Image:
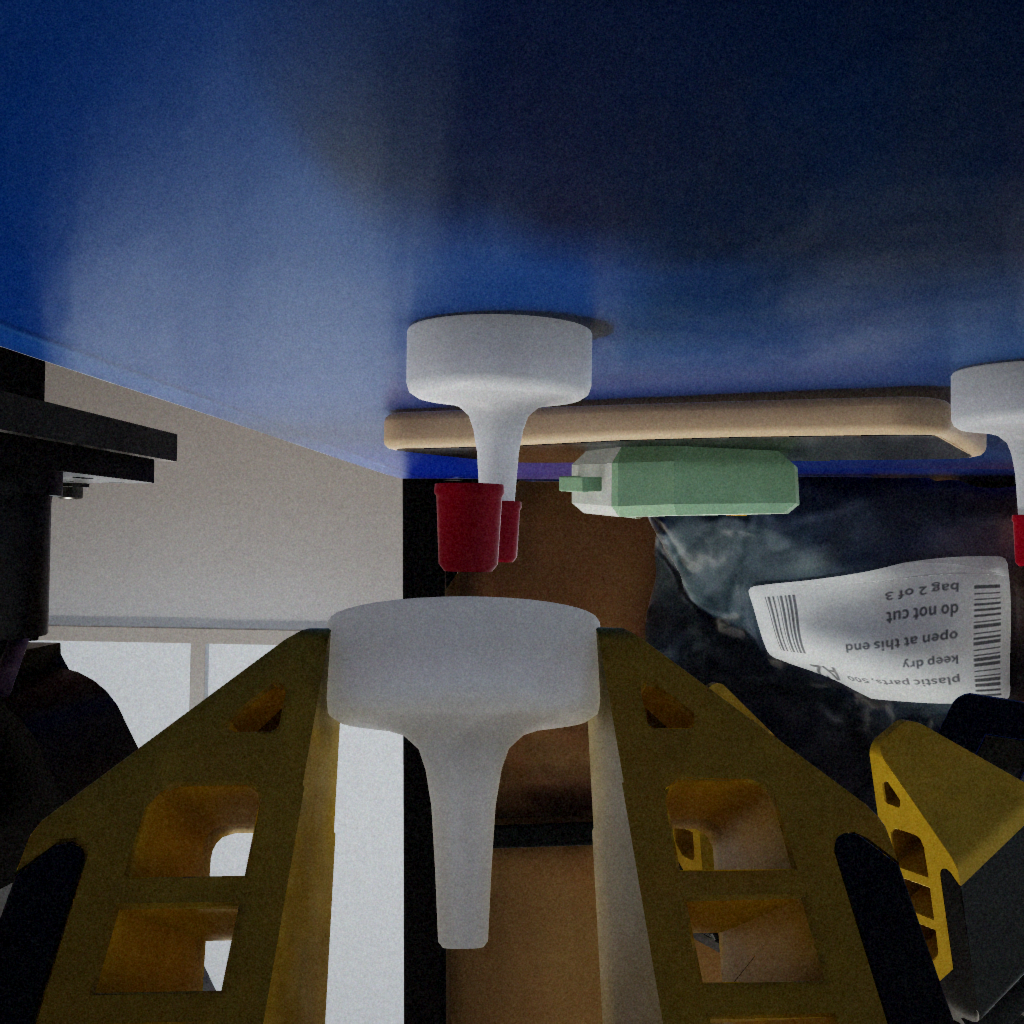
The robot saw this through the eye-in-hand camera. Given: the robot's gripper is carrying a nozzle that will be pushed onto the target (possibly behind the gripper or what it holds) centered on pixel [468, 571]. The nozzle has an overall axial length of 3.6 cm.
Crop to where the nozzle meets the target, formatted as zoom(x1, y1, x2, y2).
zoom(160, 470, 610, 920)
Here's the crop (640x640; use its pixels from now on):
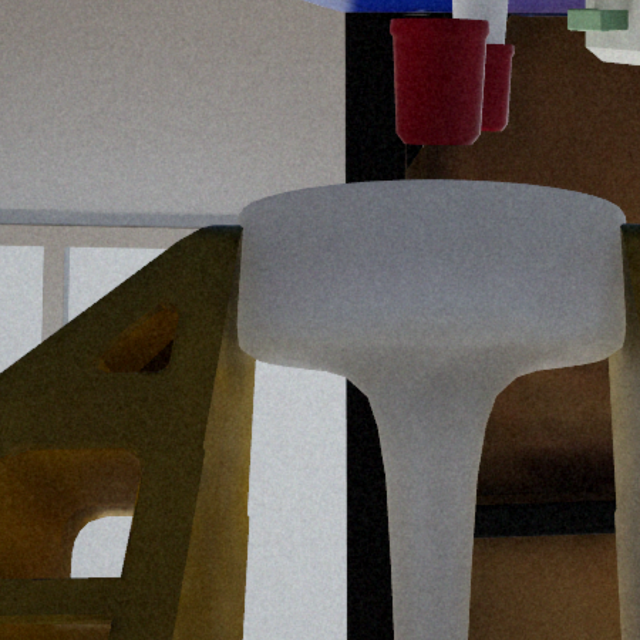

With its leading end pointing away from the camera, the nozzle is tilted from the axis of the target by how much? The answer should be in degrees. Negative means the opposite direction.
15

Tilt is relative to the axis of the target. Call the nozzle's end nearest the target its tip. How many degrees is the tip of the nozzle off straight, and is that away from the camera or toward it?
15°, away from the camera

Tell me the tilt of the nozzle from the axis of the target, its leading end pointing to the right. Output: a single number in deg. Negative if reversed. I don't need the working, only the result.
-1

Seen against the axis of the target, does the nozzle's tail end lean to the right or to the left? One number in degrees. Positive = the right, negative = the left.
1

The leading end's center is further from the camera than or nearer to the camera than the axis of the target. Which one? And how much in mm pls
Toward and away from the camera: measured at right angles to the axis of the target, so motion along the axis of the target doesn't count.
Unclear from this view: probably between 8.0 mm nearer and 10.0 mm further. A closer look or another angle would help.
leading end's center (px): (432, 218)
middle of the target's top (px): (438, 144)
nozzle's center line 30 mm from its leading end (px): (431, 596)
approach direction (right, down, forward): [0.01, -1.00, 0.02]
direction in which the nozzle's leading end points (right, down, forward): [-0.01, -0.96, 0.28]
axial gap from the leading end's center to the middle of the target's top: 6.2 mm
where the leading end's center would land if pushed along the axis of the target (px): (433, 144)
